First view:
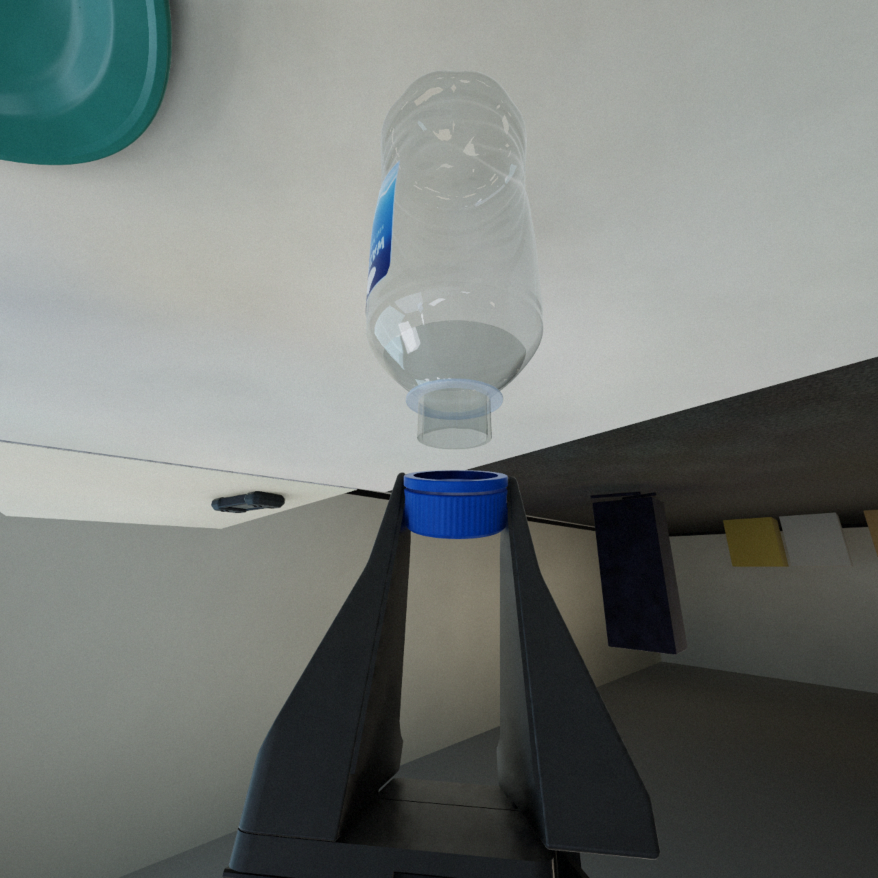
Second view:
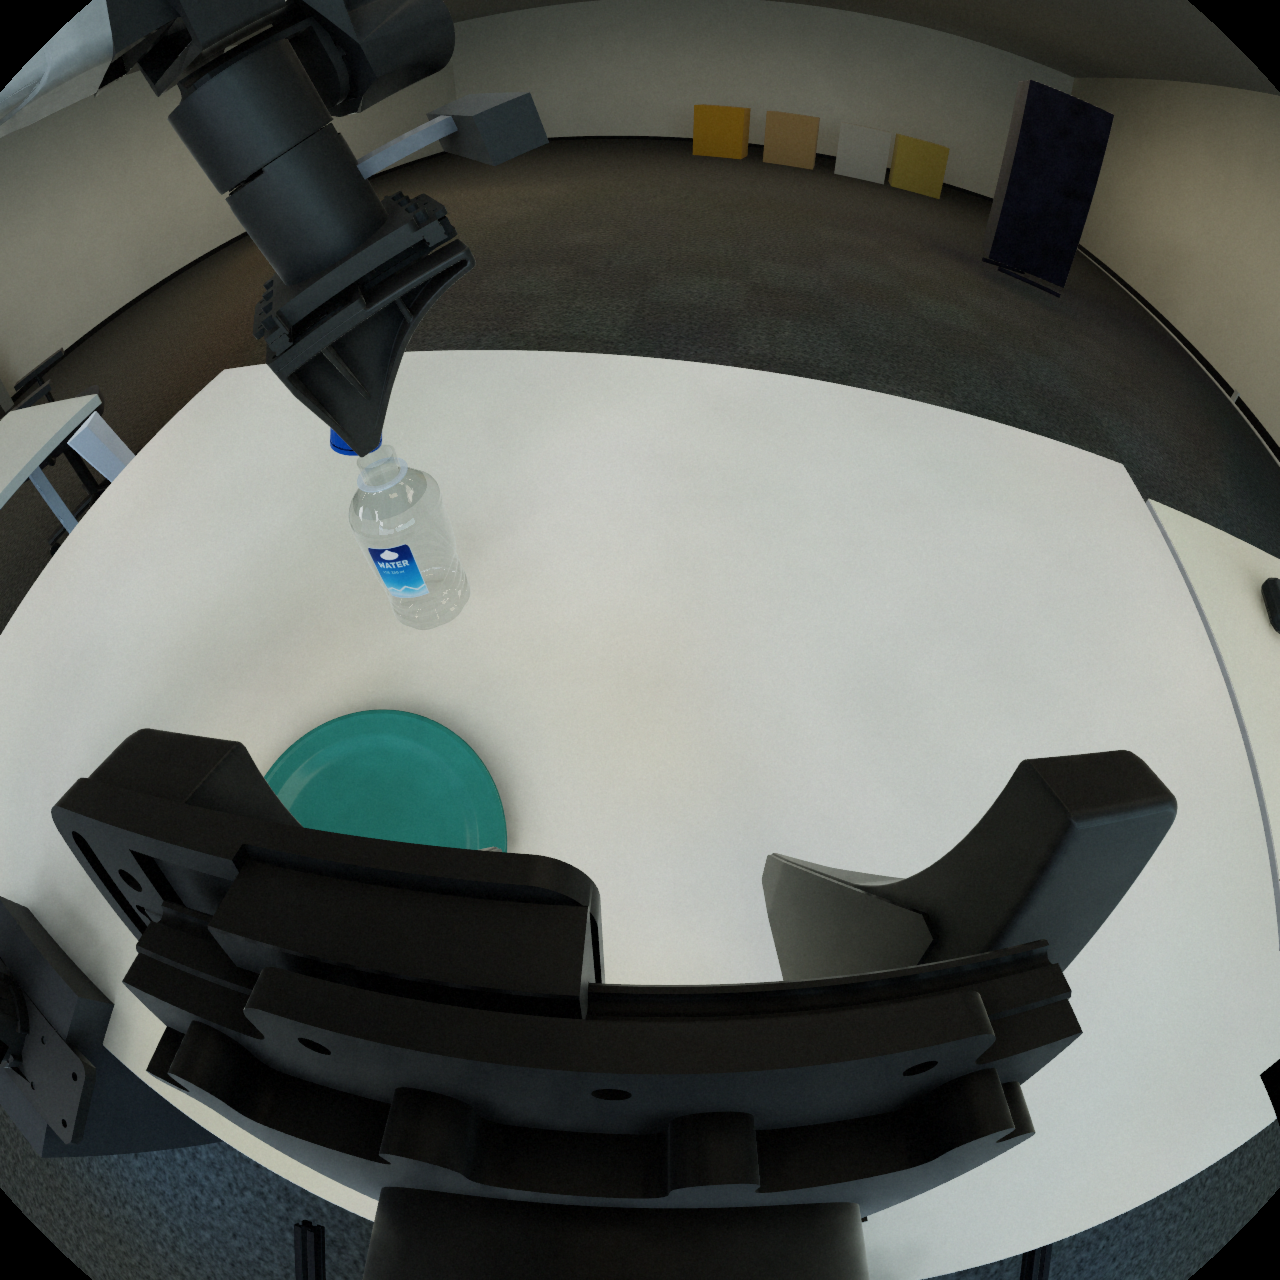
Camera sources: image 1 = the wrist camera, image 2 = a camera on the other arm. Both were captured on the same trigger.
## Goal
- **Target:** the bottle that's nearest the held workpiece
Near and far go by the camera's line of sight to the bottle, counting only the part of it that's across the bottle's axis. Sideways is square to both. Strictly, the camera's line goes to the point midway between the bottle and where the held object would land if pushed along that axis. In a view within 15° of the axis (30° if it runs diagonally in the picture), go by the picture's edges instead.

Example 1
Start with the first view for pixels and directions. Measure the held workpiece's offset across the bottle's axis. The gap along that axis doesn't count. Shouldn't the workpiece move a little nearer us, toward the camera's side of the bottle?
No

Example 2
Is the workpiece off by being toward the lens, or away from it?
Toward the lens, 7.8 mm.

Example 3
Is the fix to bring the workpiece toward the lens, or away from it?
Away from the lens, 7.8 mm.

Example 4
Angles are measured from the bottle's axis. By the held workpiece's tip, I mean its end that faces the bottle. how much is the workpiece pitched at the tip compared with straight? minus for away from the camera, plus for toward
+19°
